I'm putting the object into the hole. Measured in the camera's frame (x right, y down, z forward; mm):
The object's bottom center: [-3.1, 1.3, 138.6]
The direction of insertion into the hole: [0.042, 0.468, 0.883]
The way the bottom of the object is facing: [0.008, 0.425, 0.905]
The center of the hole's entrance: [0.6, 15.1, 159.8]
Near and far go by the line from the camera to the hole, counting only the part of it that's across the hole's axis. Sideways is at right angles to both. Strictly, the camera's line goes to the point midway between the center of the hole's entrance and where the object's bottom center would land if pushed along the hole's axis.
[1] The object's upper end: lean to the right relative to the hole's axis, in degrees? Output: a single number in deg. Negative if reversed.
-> +2
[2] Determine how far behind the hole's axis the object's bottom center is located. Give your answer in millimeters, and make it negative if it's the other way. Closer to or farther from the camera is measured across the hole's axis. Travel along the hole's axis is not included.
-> +3
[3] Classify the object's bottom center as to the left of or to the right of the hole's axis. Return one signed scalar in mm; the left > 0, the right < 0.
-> +2
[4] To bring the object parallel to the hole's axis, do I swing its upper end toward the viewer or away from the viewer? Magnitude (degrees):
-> Away, 3°
